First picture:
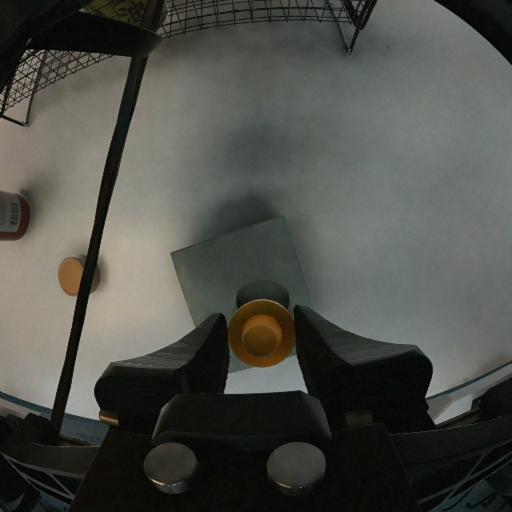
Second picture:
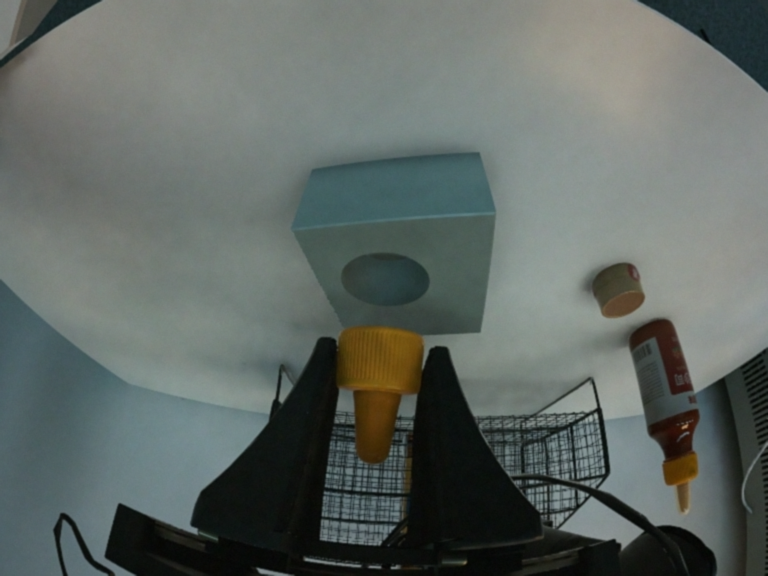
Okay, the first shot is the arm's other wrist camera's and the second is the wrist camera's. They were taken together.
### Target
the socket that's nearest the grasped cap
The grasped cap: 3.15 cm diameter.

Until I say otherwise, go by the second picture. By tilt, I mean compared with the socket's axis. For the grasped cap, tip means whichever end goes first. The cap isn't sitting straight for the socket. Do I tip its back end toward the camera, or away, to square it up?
Toward

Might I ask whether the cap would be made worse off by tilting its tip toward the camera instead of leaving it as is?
Yes

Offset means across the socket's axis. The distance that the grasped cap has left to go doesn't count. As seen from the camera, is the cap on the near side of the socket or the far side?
near

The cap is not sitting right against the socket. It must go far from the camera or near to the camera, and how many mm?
Far from the camera, by 3 mm.
